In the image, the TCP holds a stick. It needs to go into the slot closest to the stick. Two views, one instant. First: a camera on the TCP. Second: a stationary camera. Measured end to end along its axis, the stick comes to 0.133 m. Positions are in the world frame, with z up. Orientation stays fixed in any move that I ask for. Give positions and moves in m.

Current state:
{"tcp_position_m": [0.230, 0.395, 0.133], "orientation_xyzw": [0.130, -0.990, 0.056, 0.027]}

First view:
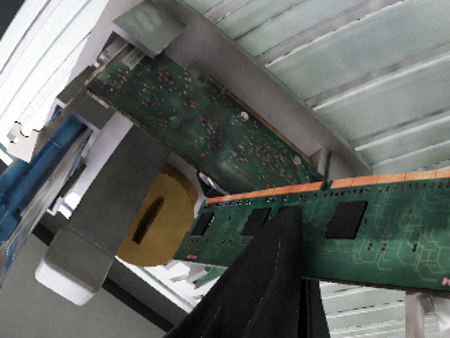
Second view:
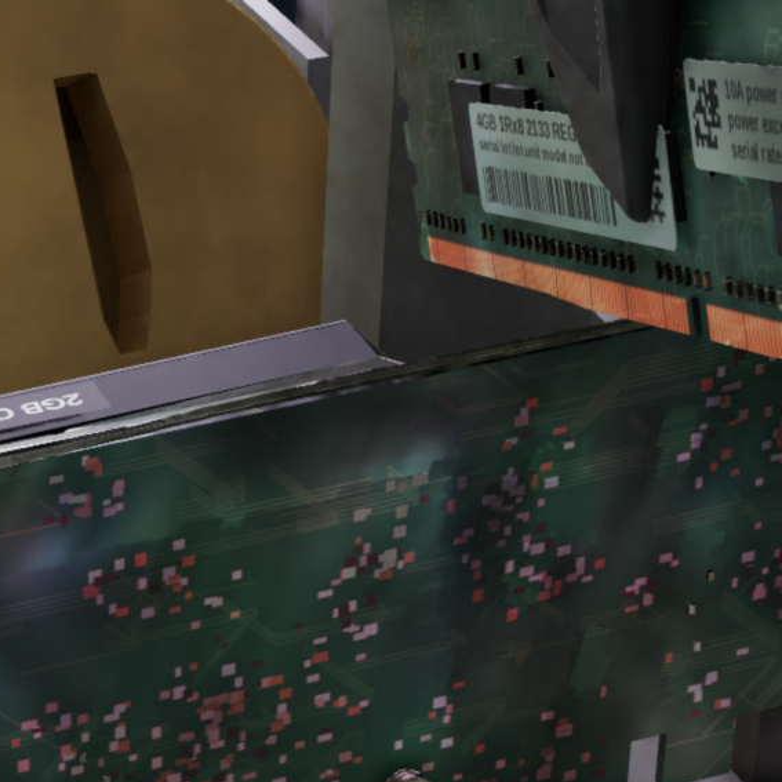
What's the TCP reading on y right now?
0.395 m
